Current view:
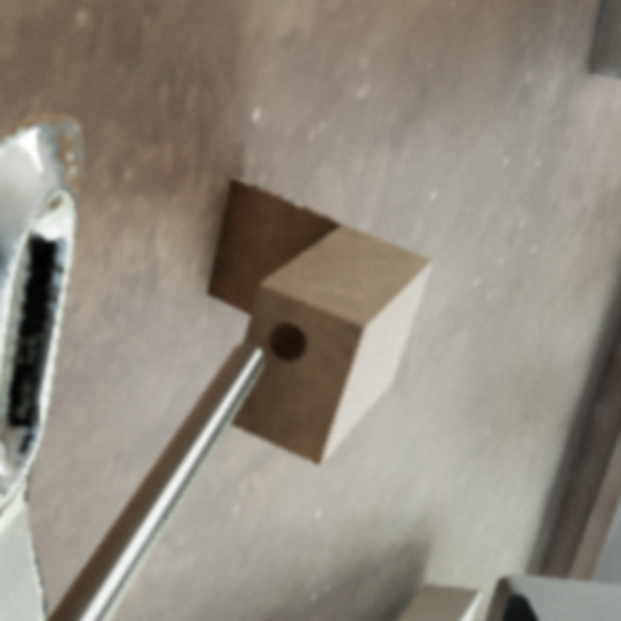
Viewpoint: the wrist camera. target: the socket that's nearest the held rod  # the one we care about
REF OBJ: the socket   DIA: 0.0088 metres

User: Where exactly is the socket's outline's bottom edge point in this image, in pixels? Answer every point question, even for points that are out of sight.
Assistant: (287, 361)
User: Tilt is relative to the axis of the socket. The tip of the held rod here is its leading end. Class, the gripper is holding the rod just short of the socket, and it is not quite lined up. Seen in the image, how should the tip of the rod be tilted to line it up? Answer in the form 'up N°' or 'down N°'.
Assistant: down 4°
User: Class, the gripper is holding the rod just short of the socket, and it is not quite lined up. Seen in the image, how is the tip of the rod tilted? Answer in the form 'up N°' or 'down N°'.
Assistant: up 4°
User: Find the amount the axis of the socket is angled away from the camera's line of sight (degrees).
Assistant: 28
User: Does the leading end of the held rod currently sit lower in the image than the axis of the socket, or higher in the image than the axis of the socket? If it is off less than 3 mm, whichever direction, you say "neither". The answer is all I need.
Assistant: neither
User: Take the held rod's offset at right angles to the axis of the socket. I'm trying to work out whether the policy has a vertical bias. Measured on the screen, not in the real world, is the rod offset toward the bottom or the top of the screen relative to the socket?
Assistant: Top
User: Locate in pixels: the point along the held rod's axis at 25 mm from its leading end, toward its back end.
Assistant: (214, 410)
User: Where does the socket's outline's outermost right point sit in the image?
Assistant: (306, 345)
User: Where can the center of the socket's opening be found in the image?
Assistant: (287, 342)
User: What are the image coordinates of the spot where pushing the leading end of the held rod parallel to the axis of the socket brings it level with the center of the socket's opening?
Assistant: (277, 333)
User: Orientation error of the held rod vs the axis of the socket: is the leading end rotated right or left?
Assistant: left
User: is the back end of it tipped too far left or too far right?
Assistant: right
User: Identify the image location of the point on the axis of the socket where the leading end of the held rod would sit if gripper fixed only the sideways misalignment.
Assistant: (259, 366)
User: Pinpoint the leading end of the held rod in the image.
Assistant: (248, 357)
